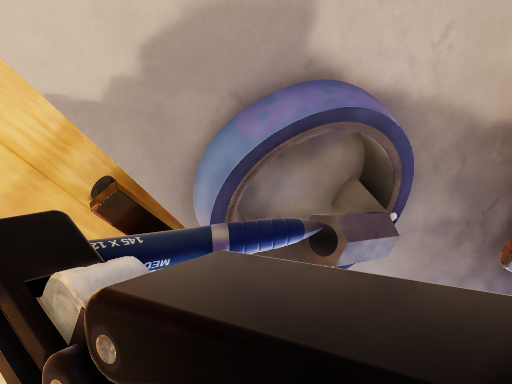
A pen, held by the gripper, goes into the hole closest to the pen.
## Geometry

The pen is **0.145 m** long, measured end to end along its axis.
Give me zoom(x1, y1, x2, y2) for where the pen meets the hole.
zoom(250, 140, 390, 280)
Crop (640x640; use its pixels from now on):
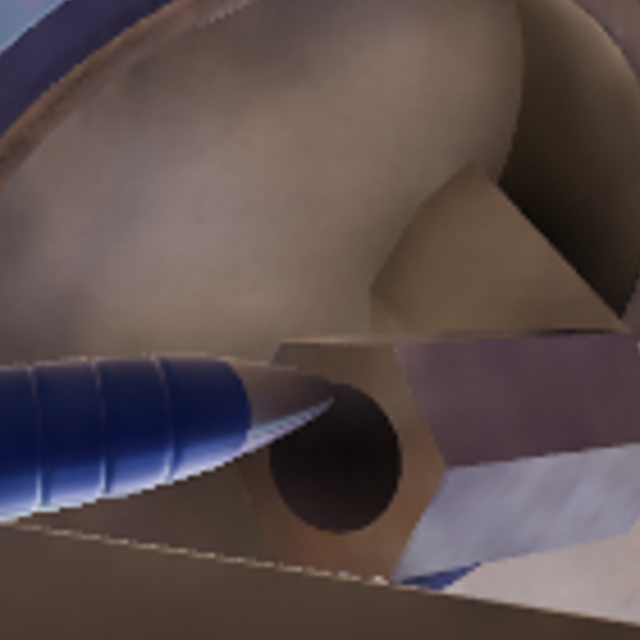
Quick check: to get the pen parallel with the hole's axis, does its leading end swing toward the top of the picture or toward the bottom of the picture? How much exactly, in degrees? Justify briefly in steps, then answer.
Leading end at [321, 392]
30 mm back along its center line: [64, 432]
If it were straight, that would be at [83, 410]
The difference has a component of 19.6 px toward the bottom of the picture
At about 13.72 px/mm, that's 19.6 / 13.72 = 1.4 mm
Its rear end leans asin(1.4 / 30) = 3° that way, so its leading end points toward the top of the picture
Answer: down, 3°
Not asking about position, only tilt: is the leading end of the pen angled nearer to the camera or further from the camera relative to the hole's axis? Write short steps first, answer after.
If it were straight, the pen would be seen about 35° from end-on
It's seen about 39° from end-on
Its rear end leans 39 - 35 = 4° further from the camera, so its leading end points nearer to the camera
Answer: nearer
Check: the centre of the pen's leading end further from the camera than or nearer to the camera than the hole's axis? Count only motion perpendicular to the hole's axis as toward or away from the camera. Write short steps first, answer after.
Leading end at [321, 392], hole at [333, 457]
Gap along the axis ≈ 2.7 mm
Pushed straight in, it lands at [340, 390]
Its miss has a component of 13.6 px nearer to the camera
Scale that way ≈ 9.91 px/mm
Offset = 13.6 / 9.91 = 1.4 mm
Answer: nearer
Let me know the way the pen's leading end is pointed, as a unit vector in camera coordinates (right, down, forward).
[0.72, -0.05, 0.69]
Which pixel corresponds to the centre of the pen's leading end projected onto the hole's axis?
[314, 460]
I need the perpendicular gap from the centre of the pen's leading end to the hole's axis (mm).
5.7 mm
